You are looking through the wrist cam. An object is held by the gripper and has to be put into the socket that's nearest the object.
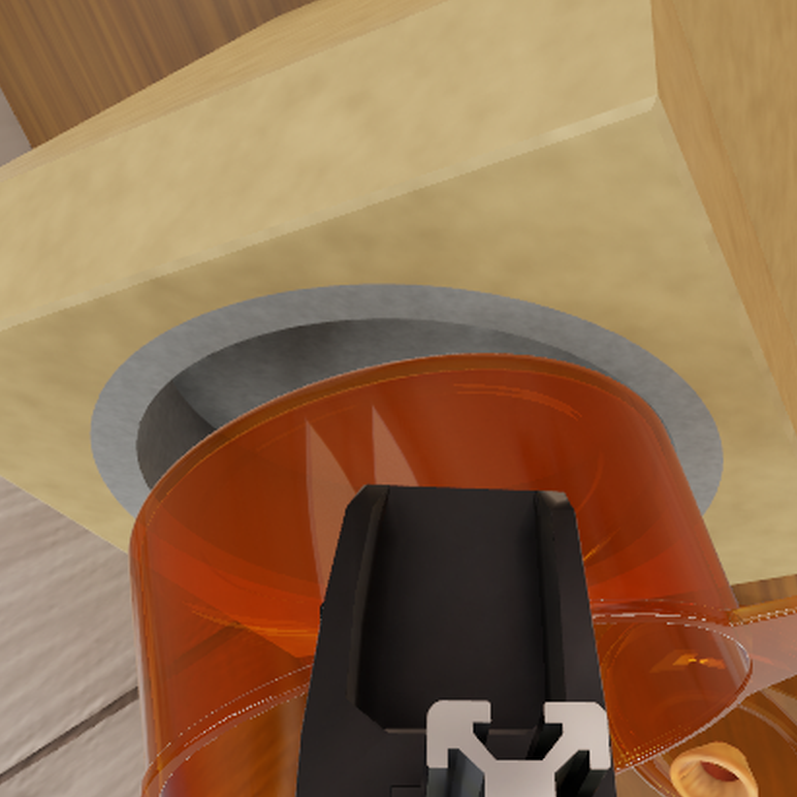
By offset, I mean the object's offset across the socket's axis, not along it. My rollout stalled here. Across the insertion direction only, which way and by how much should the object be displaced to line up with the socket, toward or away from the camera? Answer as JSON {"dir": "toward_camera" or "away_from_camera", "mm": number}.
{"dir": "away_from_camera", "mm": 12.2}

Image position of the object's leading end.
[404, 509]

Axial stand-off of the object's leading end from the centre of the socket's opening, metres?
0.0112 m

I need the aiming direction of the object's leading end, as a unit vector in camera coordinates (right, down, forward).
[-0.24, -0.87, 0.44]

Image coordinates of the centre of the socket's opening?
[409, 485]

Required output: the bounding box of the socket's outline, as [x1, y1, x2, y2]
[137, 320, 678, 594]

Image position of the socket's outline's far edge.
[404, 594]

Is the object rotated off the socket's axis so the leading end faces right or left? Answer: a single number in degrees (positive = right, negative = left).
-15

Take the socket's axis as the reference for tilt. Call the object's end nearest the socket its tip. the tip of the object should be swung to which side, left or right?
right

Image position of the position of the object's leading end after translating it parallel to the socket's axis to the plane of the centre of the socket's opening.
[407, 446]
